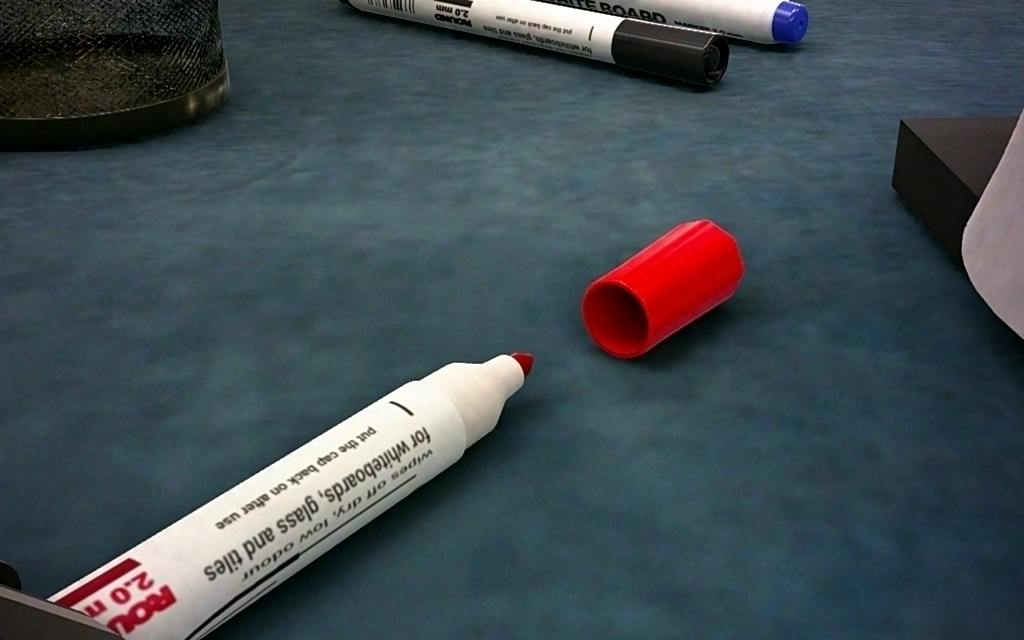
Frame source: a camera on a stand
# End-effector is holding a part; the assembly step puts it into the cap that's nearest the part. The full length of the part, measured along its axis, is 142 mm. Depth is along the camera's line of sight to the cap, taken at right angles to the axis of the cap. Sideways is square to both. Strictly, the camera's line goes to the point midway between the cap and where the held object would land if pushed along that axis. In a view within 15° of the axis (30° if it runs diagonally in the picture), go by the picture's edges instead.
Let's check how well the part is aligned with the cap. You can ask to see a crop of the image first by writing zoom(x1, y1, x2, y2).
zoom(380, 170, 680, 470)
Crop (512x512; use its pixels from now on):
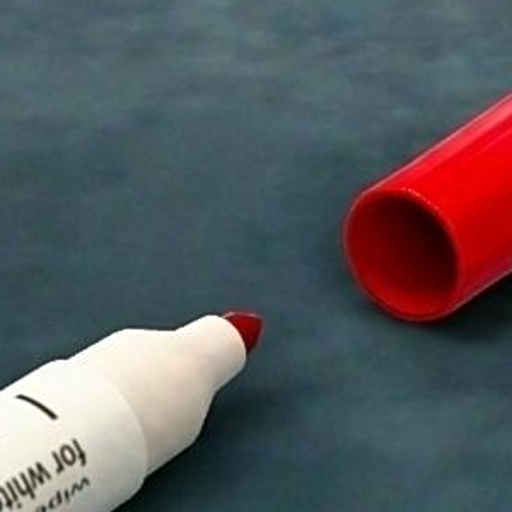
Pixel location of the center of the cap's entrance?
(403, 255)
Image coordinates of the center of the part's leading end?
(256, 322)
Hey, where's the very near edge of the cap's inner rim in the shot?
(444, 228)
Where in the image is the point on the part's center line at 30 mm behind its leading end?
(59, 449)
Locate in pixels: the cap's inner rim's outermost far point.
(363, 280)
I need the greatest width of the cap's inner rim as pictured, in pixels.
128 px
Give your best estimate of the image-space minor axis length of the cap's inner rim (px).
96 px
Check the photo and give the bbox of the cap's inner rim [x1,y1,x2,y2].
[350, 195, 457, 314]
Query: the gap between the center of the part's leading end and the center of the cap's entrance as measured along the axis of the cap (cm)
1.85 cm
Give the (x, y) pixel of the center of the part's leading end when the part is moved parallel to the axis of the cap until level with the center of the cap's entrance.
(361, 254)
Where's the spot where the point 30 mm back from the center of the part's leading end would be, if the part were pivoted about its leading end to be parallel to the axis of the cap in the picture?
(58, 450)
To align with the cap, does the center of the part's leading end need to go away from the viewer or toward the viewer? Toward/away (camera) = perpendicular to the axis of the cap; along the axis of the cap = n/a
Toward
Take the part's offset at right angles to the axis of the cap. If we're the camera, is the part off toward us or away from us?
away from us
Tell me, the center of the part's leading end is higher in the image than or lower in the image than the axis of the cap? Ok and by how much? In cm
Higher, 0.25 cm
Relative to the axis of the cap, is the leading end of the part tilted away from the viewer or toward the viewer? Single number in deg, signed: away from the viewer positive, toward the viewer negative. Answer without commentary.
0
